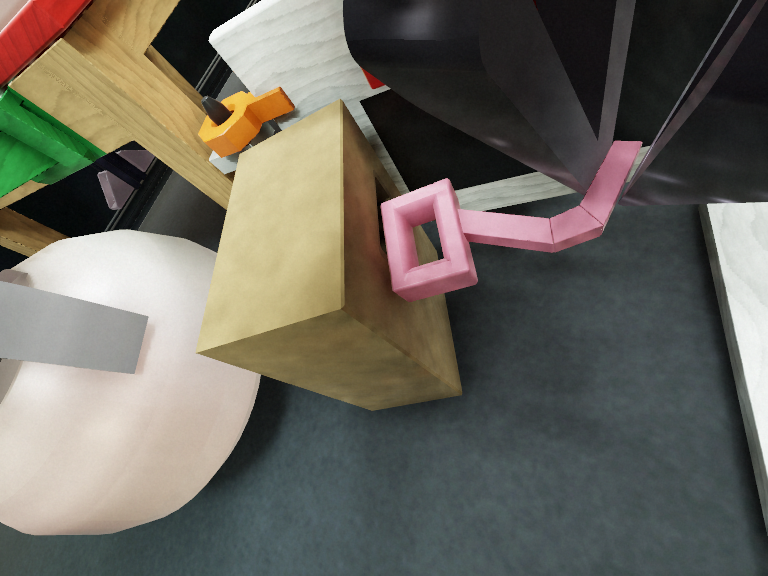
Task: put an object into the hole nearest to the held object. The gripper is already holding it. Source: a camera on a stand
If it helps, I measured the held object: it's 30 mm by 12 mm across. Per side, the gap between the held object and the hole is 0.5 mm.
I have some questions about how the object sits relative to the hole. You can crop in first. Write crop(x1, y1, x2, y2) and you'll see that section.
crop(340, 50, 750, 460)
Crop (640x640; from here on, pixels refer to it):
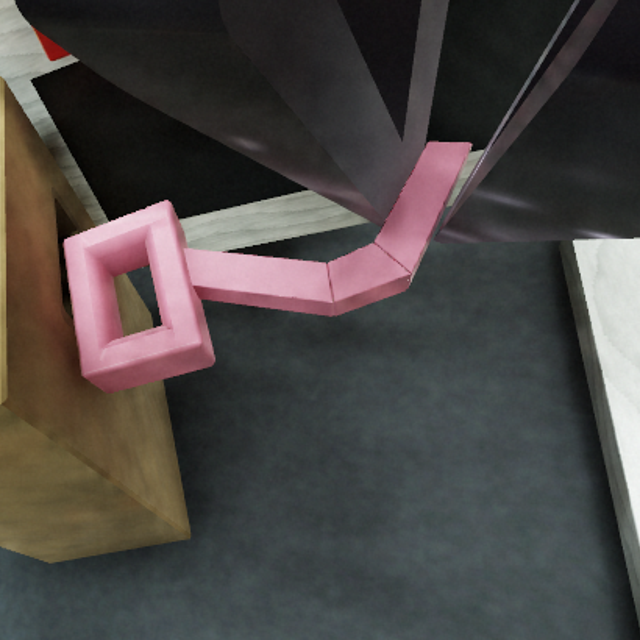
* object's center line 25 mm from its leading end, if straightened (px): [208, 272]
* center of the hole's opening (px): [72, 266]
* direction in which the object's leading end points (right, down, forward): [-0.90, 0.26, 0.35]
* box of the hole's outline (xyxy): [54, 195, 91, 341]
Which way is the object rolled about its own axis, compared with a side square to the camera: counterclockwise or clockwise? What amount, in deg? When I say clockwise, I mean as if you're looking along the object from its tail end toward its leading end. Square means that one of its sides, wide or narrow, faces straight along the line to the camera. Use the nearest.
29 degrees clockwise
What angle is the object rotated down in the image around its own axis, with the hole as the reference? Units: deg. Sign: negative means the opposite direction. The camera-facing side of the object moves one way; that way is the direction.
+9
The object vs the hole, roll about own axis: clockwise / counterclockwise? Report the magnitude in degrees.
9 degrees counterclockwise
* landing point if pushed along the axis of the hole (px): [74, 319]
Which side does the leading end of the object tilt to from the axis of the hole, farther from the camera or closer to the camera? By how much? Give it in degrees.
0 degrees
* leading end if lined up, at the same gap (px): [79, 263]
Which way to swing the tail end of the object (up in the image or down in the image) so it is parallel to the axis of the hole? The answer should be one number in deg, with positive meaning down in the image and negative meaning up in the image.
-1
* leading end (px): [82, 316]
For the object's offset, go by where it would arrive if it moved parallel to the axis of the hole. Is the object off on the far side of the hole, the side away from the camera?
No
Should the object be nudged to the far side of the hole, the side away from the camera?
Yes
